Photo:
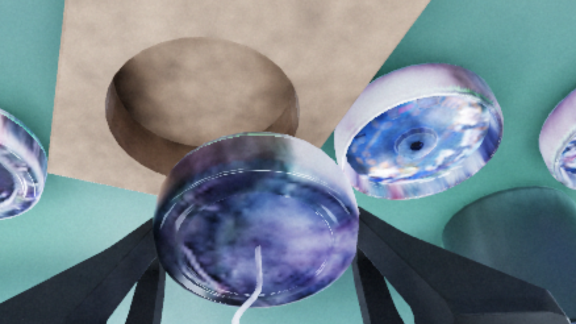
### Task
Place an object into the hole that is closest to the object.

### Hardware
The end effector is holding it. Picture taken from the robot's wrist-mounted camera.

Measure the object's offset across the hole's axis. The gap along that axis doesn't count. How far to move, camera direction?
9.7 mm toward the camera.
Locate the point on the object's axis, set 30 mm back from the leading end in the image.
(257, 281)
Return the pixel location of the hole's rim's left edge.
(106, 122)
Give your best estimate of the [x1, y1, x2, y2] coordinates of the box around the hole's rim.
[105, 37, 299, 182]
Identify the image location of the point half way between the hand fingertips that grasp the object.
(255, 227)
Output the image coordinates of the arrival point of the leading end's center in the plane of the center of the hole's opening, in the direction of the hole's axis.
(251, 140)
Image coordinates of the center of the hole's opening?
(203, 121)
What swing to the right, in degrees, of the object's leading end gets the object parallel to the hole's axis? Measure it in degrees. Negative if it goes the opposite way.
-1
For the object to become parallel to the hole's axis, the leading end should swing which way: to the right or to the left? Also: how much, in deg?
Left, 1°
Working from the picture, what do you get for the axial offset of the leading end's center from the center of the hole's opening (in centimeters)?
3.17 cm
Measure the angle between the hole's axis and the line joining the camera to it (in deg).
44°
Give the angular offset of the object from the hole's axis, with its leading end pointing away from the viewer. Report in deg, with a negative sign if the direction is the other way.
11
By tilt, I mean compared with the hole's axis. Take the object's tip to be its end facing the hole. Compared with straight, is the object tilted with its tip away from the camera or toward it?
It's tilted with its tip away from the camera.
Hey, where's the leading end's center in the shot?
(254, 210)
